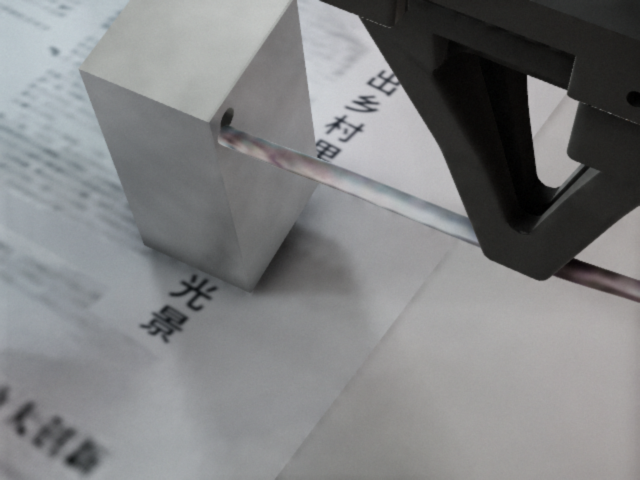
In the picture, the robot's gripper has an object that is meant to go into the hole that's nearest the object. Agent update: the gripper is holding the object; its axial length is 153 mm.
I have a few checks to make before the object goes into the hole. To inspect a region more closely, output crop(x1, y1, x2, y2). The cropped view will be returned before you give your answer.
crop(180, 80, 330, 230)
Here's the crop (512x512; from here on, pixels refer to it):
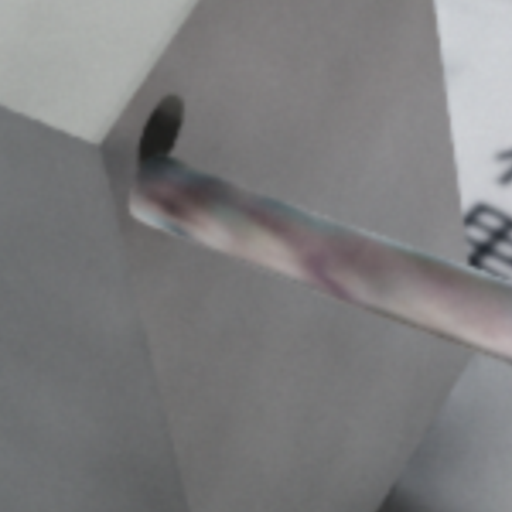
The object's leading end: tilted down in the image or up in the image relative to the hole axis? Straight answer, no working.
down
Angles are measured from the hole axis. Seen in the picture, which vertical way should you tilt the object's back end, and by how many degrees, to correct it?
Down, 1.9°
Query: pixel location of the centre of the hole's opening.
[160, 133]
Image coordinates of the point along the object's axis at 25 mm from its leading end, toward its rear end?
[472, 307]
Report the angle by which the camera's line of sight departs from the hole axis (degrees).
67.3°
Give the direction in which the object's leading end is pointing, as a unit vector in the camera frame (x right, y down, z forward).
[-0.87, -0.34, 0.34]
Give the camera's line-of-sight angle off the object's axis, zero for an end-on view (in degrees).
64.5°
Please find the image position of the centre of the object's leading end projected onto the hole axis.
[177, 140]
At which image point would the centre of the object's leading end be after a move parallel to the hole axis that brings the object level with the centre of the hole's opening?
[130, 178]
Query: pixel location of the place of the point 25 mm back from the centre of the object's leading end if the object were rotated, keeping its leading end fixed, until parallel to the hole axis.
[473, 321]
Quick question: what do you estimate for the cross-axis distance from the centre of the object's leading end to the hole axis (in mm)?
4.1 mm
